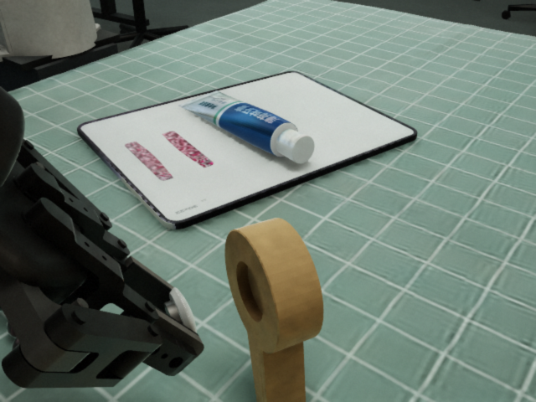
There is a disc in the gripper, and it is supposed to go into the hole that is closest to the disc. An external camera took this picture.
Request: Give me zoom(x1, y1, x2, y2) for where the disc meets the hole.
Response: zoom(140, 210, 280, 350)
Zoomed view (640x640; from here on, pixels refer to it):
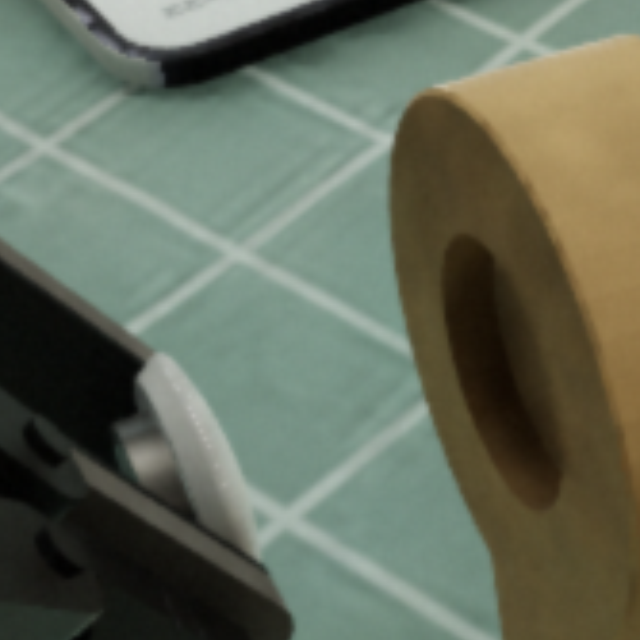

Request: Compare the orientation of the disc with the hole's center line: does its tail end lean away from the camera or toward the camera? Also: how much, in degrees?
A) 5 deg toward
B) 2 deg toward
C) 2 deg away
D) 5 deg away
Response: D

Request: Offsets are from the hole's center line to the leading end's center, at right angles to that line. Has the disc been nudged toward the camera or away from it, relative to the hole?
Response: Away from it

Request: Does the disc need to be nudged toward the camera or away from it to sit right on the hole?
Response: Toward it

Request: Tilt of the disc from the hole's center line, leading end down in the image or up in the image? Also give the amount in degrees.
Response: Up, 4 deg

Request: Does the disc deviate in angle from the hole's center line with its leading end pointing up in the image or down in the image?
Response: Up
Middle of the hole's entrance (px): (499, 372)
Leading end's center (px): (237, 470)
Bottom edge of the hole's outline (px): (543, 511)
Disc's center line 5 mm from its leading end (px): (193, 488)
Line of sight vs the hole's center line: 72 deg
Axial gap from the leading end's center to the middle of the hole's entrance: 30.1 mm
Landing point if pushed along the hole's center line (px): (493, 386)
